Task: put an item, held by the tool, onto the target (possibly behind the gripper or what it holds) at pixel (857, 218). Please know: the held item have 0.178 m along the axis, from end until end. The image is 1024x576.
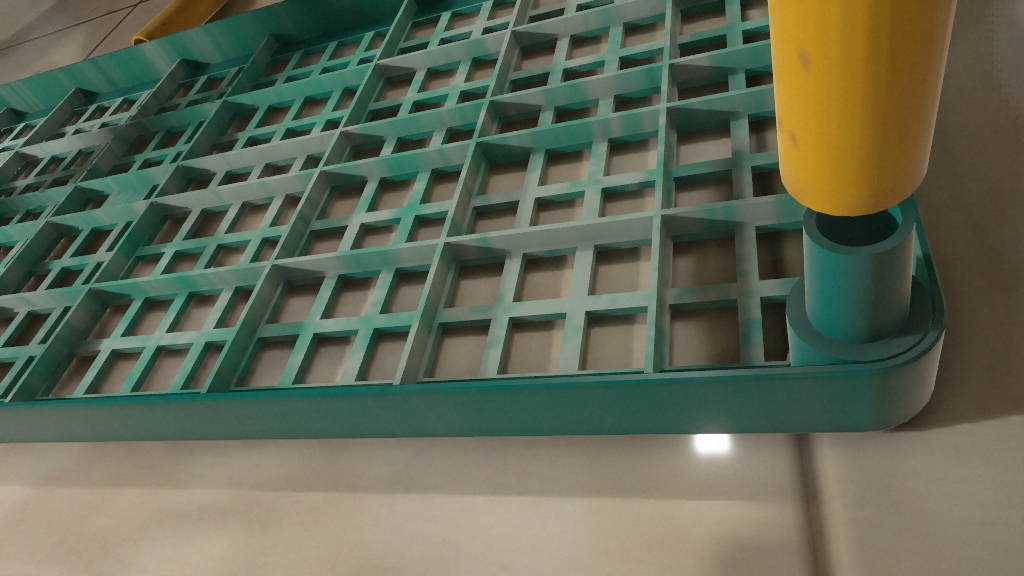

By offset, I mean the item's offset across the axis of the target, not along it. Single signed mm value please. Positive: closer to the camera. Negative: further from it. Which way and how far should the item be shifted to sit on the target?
2.1
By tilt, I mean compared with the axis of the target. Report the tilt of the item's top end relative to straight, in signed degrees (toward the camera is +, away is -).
+7°
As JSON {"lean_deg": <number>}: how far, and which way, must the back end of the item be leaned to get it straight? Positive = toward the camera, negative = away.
{"lean_deg": -7}
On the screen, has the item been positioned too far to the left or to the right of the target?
It has been positioned too far to the left.
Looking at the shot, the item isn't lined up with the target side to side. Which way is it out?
Left
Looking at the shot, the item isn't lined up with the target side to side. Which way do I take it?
Right
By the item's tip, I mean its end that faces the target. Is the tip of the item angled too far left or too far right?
Too far left
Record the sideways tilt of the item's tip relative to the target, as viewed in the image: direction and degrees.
Left, 2°
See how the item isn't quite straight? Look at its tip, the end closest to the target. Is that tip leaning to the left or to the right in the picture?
Left
